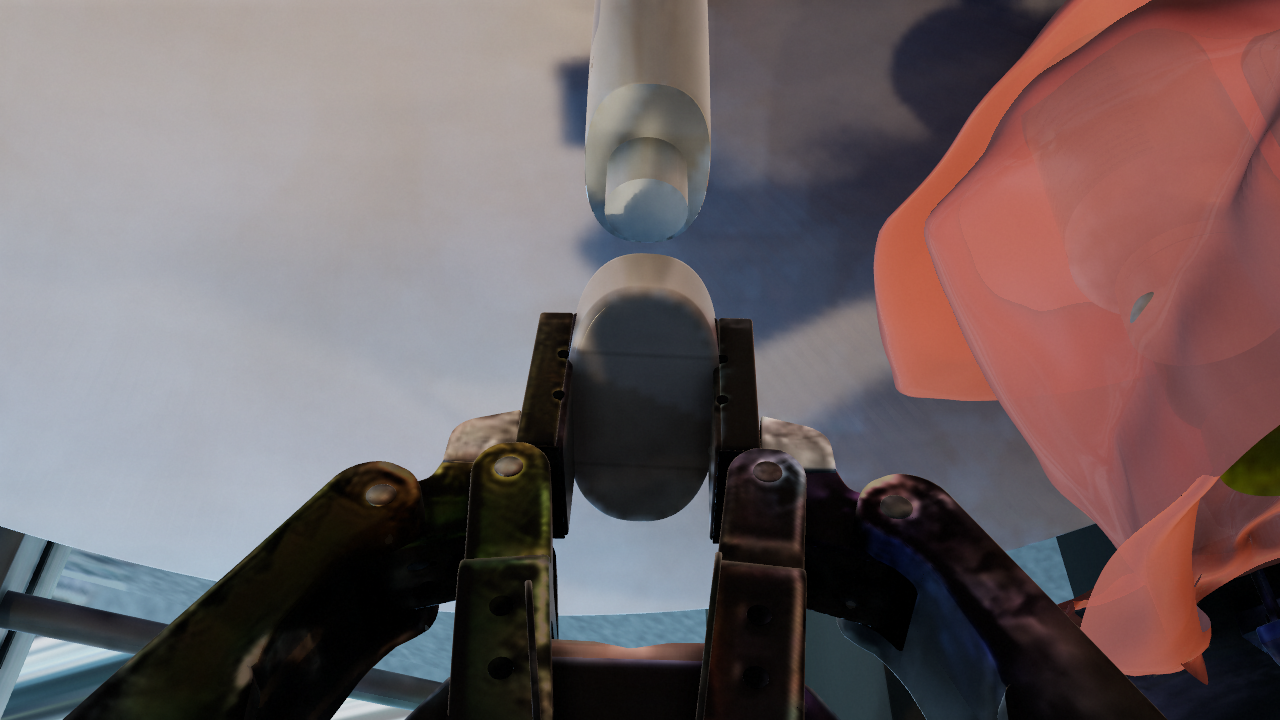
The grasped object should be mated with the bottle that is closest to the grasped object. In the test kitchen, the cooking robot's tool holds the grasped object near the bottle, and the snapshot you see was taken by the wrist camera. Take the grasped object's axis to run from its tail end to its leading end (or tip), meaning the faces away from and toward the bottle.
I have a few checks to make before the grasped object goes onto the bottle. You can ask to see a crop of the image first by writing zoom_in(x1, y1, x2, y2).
zoom_in(410, 90, 830, 510)
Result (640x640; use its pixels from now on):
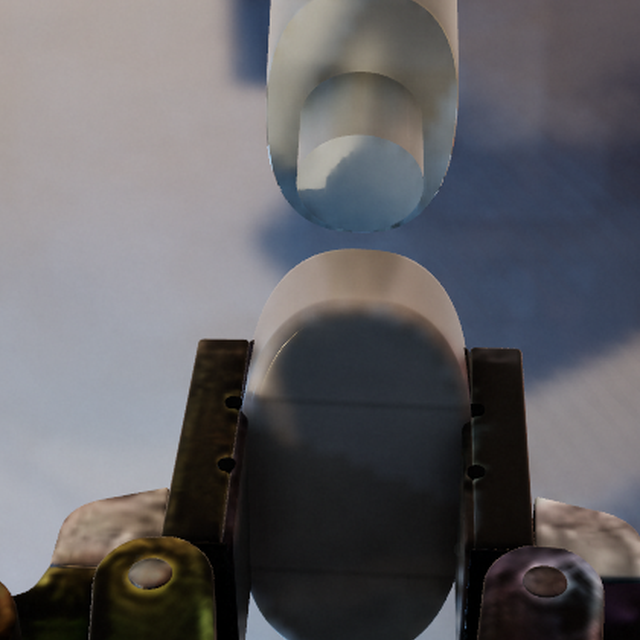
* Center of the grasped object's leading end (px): (355, 421)
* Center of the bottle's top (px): (360, 184)
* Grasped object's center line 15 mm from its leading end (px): (353, 470)
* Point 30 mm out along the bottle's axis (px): (354, 339)
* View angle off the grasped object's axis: 23 deg
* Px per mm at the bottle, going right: 7.1

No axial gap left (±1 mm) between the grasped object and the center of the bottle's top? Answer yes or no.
No
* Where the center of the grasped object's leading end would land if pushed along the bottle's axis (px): (362, 203)

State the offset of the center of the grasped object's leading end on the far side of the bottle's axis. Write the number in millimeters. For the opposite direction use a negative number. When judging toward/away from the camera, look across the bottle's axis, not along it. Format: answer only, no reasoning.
3.5

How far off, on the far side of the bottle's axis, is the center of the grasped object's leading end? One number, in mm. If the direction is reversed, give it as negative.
3.5

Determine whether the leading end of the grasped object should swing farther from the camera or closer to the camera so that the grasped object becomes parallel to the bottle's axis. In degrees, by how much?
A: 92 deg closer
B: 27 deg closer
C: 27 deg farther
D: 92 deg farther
B
